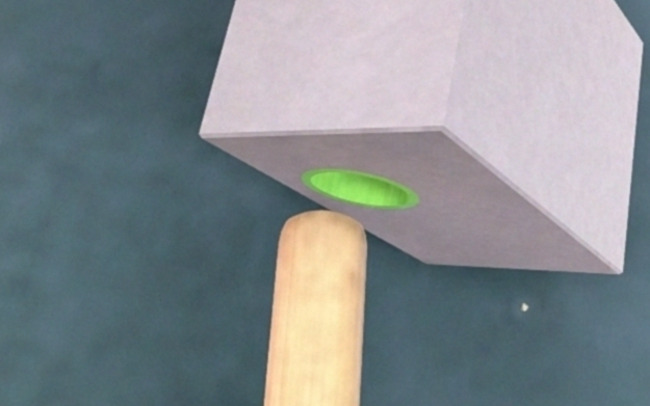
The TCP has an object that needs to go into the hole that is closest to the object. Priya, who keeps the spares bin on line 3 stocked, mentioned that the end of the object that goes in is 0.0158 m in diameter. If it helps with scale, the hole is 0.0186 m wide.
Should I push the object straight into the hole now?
No. Swing the object's back end 7 degrees left and 9 degrees farther from the camera, pivoting on its leading end. Shift the object 0.005 m right. Then push it straight in.
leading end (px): (325, 219)
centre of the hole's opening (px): (360, 189)
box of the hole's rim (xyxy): [310, 172, 409, 205]
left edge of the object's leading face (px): (286, 216)
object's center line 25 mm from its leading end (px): (313, 361)
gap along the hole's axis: 0.007 m
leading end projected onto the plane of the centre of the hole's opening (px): (332, 183)
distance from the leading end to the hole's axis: 0.005 m
